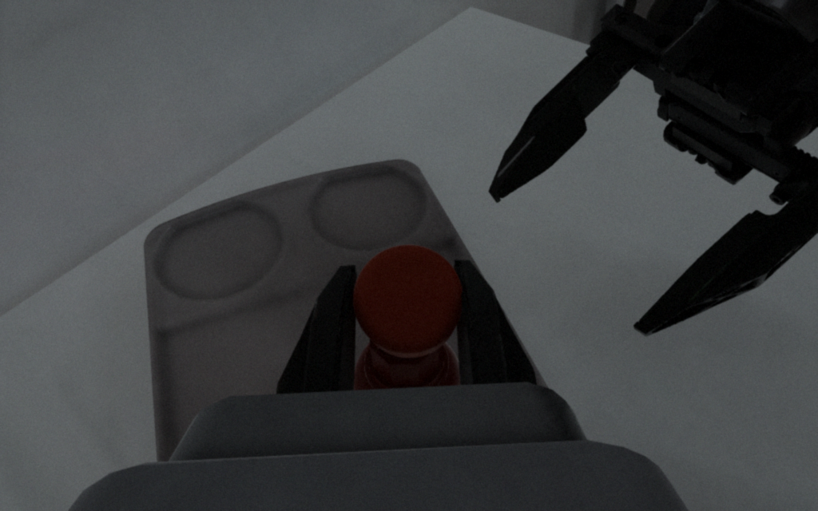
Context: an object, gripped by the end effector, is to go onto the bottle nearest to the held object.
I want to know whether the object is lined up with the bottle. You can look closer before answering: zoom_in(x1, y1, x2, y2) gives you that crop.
zoom_in(260, 190, 490, 420)
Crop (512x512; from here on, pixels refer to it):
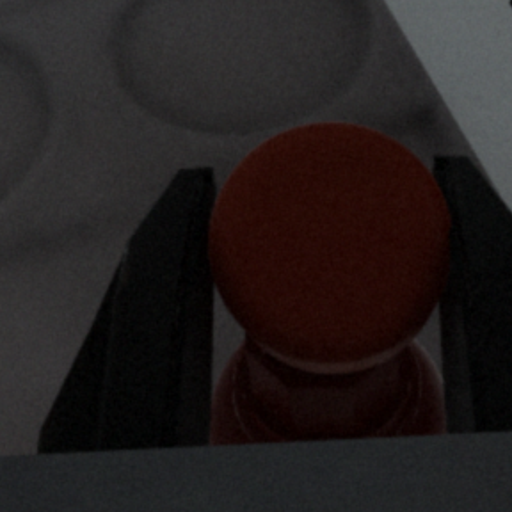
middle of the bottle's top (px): [322, 317]
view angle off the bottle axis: 31 degrees
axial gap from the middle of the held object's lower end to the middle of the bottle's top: 19.7 mm
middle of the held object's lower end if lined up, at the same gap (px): [316, 245]
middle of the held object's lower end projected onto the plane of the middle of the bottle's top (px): [337, 334]
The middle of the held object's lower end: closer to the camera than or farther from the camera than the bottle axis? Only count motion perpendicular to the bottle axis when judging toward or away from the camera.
closer
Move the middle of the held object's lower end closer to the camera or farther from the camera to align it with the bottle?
farther
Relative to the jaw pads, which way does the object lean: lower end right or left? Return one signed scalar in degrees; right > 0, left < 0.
-1
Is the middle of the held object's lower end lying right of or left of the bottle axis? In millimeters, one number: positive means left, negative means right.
-2.1
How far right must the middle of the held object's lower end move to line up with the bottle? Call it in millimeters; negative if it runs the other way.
-2.1
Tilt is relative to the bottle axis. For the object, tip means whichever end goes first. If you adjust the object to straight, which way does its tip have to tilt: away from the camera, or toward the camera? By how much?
Toward the camera, 24 degrees
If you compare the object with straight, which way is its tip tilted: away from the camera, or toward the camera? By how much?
Away from the camera, 24 degrees
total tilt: 24 degrees
